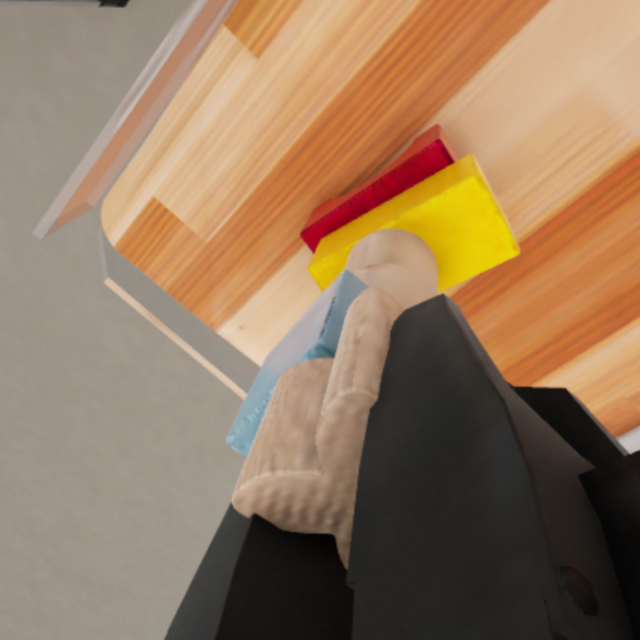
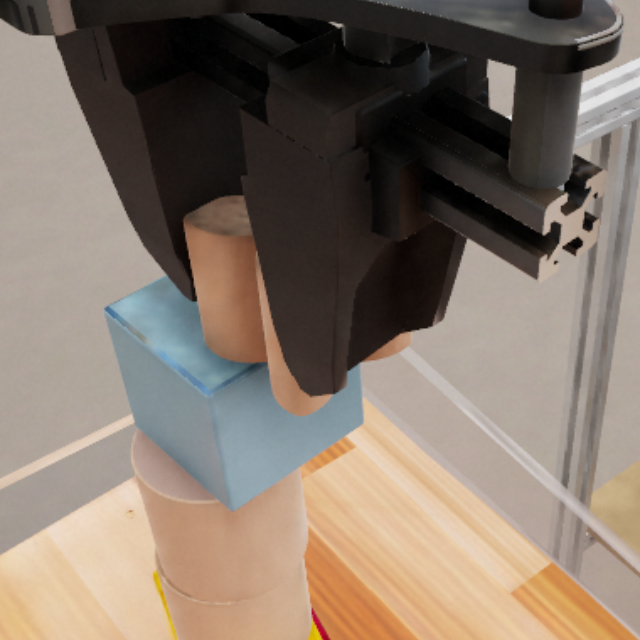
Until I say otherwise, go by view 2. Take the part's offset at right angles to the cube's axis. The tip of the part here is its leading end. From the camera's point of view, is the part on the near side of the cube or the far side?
The near side.
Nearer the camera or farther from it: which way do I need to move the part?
Farther from it.
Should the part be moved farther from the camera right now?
Yes
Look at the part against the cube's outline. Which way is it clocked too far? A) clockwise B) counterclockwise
B
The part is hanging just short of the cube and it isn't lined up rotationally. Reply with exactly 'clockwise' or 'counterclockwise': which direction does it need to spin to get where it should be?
clockwise
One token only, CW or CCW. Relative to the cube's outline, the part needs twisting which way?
CW
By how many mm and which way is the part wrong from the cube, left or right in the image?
12 mm right
